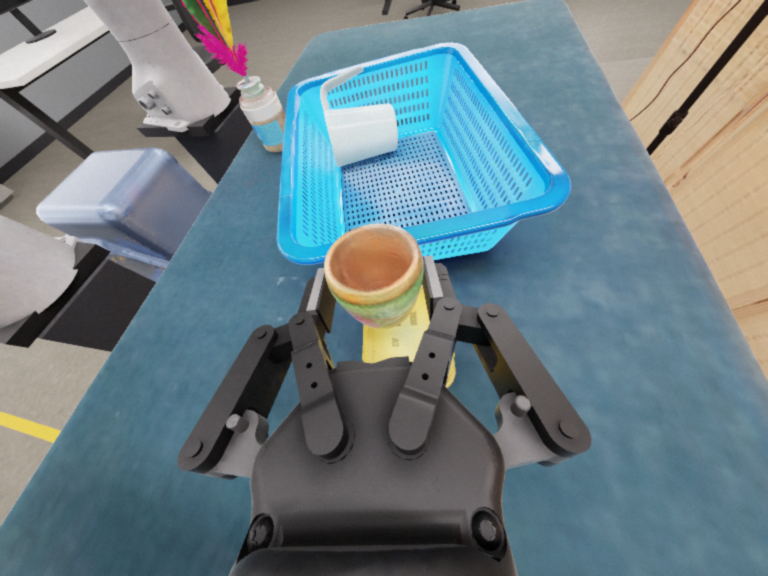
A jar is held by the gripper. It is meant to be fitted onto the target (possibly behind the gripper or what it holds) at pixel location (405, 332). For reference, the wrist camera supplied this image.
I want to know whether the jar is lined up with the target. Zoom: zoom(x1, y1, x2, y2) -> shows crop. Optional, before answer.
zoom(270, 200, 490, 420)
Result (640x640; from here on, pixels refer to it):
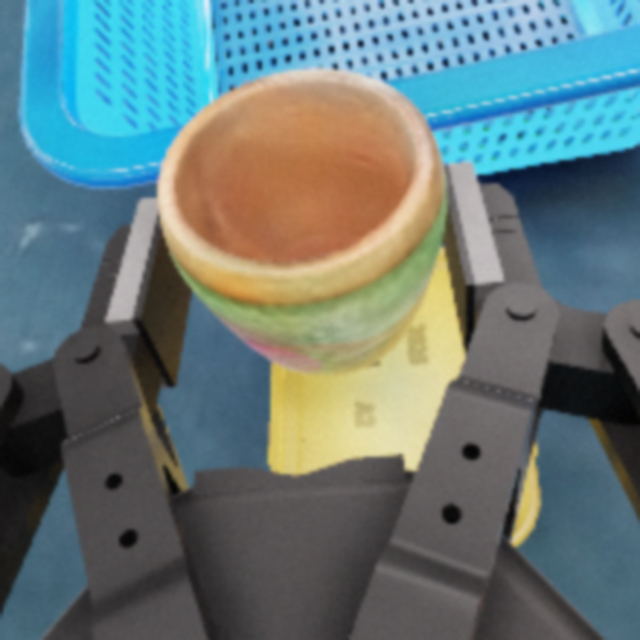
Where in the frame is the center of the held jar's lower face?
(331, 299)
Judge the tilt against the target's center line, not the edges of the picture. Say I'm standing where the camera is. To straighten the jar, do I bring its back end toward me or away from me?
Toward
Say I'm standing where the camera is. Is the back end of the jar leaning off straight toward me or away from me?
Away
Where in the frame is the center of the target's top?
(395, 384)
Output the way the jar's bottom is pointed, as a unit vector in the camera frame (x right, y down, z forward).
[0.14, 0.58, 0.80]
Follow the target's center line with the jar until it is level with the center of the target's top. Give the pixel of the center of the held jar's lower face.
(345, 339)
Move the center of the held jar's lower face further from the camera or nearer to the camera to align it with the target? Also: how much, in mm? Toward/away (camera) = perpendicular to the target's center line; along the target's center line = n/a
nearer, 17.3 mm
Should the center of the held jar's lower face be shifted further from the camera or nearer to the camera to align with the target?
nearer
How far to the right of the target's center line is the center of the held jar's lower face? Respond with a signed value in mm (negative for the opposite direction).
-10.3
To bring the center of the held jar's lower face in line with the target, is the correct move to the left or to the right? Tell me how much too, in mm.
right, 10.3 mm
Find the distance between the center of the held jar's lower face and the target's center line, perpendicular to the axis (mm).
20.1 mm
